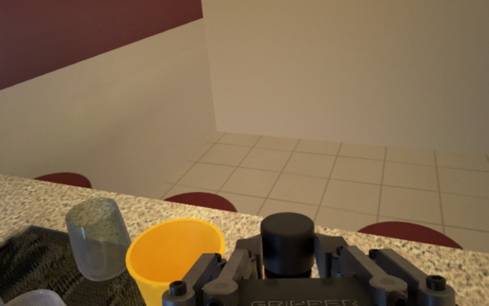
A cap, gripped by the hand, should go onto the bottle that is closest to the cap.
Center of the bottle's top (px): (287, 267)
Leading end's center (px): (288, 259)
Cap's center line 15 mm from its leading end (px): (287, 236)
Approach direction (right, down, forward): [0.07, 0.89, 0.45]
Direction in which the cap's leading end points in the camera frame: [0.05, 0.96, 0.27]
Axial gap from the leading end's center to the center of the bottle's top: 0.004 m
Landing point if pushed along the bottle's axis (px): (288, 265)
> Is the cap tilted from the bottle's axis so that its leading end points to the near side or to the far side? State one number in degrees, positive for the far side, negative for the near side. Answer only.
-11
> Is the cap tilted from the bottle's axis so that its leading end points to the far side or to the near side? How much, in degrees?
11° to the near side
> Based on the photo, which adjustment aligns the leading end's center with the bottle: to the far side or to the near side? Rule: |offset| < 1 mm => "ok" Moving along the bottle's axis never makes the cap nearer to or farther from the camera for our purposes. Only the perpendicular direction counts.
Near side
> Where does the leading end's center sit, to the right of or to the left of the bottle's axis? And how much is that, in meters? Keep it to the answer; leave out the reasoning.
0.000 m
